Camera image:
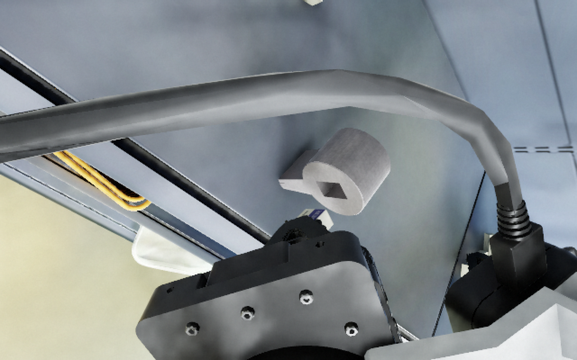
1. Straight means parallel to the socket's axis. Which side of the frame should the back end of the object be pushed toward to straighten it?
Right

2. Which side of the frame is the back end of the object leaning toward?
Left

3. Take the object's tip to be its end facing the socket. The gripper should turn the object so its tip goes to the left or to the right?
So the tip goes to the left.

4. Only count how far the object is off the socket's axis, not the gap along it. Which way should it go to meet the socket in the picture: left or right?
Left

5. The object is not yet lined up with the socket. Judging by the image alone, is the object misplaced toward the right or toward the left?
Toward the right

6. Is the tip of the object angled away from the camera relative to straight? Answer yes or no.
yes

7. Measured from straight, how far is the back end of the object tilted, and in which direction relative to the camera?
6°, toward the camera

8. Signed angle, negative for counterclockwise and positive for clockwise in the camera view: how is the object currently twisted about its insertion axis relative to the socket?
-6°

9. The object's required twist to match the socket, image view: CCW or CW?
CW
